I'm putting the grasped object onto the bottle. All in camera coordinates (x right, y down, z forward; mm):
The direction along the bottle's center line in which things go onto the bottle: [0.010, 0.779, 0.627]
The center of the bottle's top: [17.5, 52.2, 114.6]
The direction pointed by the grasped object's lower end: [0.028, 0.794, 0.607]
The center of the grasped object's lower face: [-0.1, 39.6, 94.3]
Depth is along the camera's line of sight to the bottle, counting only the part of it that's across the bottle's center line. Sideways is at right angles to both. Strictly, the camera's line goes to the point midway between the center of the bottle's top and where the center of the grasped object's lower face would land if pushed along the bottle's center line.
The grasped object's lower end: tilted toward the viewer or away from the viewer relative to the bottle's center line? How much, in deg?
1 degree toward
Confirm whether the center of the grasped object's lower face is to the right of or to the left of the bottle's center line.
left
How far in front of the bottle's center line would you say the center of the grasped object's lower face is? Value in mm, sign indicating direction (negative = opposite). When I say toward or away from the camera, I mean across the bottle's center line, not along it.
10
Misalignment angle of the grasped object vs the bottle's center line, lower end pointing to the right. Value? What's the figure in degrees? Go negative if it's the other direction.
1
